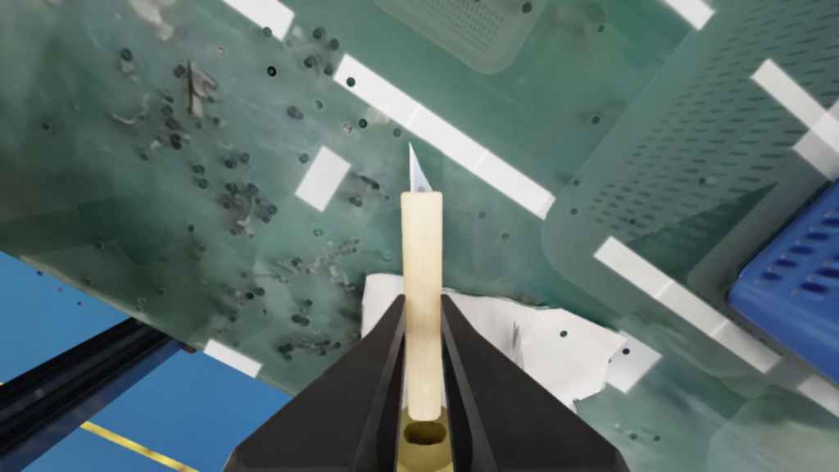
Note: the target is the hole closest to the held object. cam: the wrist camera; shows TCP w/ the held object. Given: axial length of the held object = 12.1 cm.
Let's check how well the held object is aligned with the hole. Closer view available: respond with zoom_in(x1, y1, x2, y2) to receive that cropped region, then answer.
zoom_in(320, 292, 500, 472)
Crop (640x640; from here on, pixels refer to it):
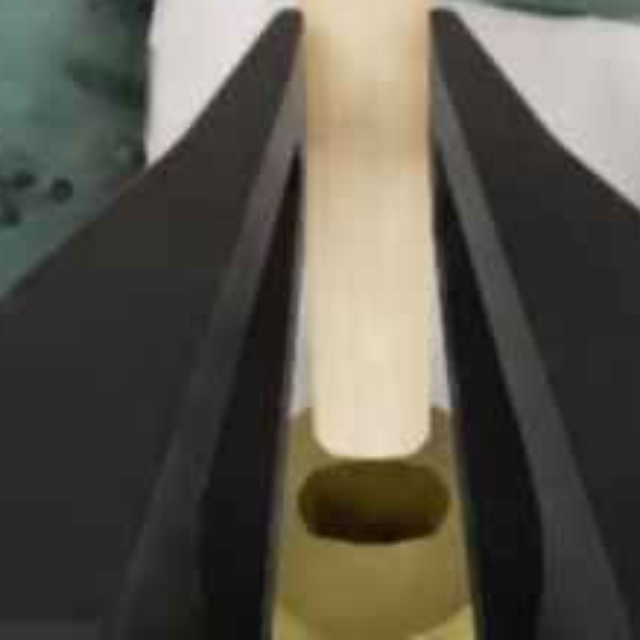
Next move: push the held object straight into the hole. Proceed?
Yes. It's lined up and straight, so guide it straight in.
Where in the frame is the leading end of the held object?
[371, 441]
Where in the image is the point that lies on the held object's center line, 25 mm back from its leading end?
[369, 279]
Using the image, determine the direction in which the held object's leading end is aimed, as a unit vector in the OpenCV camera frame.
[0.02, 0.97, 0.25]
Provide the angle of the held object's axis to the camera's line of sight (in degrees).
42
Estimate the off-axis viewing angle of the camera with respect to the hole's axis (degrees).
39
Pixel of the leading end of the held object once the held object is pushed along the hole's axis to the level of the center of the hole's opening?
[373, 511]
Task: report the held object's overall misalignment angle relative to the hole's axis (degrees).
1
